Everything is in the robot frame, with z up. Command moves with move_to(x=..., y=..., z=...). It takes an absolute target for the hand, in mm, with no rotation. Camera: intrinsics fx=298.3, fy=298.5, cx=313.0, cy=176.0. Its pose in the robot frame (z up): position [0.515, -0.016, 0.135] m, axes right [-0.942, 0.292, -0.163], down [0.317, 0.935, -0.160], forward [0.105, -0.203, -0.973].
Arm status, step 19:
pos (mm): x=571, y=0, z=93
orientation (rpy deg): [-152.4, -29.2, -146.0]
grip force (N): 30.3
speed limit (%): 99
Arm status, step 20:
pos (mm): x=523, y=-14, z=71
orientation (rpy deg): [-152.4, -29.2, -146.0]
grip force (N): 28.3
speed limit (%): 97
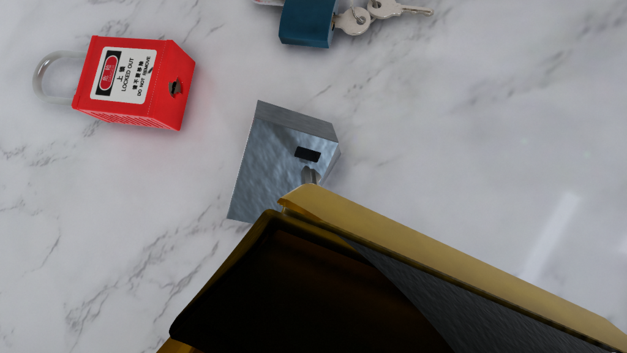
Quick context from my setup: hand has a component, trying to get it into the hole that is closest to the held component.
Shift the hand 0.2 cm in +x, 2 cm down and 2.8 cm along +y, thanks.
move_to(x=525, y=14, z=51)
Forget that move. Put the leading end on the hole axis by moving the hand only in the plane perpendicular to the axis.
move_to(x=522, y=-17, z=73)
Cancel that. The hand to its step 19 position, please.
move_to(x=571, y=0, z=93)
